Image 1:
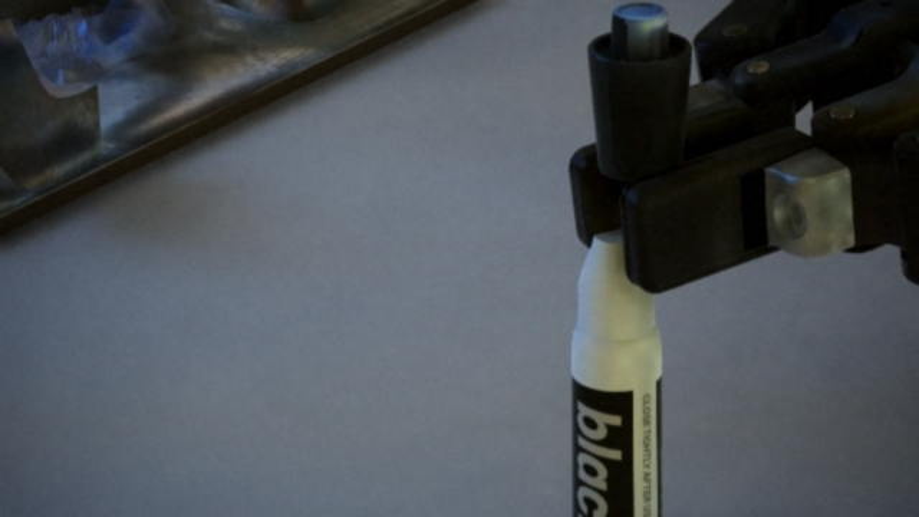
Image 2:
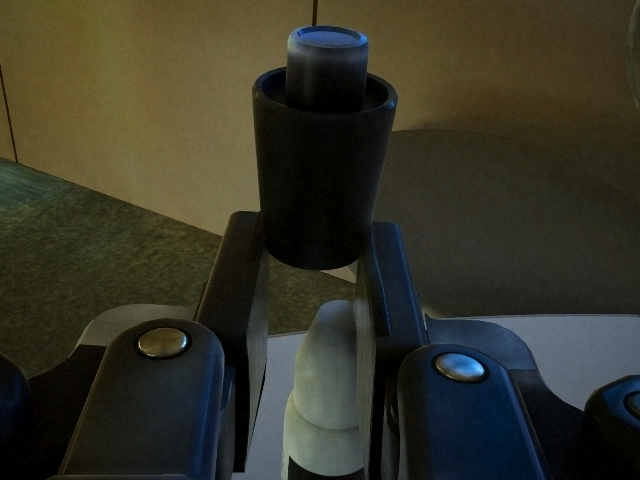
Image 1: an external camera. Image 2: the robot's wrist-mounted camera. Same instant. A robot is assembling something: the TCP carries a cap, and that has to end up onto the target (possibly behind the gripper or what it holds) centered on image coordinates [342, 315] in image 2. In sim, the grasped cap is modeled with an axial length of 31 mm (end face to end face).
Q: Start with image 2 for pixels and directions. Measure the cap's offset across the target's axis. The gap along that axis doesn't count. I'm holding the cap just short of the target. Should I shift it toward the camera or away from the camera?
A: I should shift it away from the camera.
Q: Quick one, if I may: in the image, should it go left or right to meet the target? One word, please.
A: right
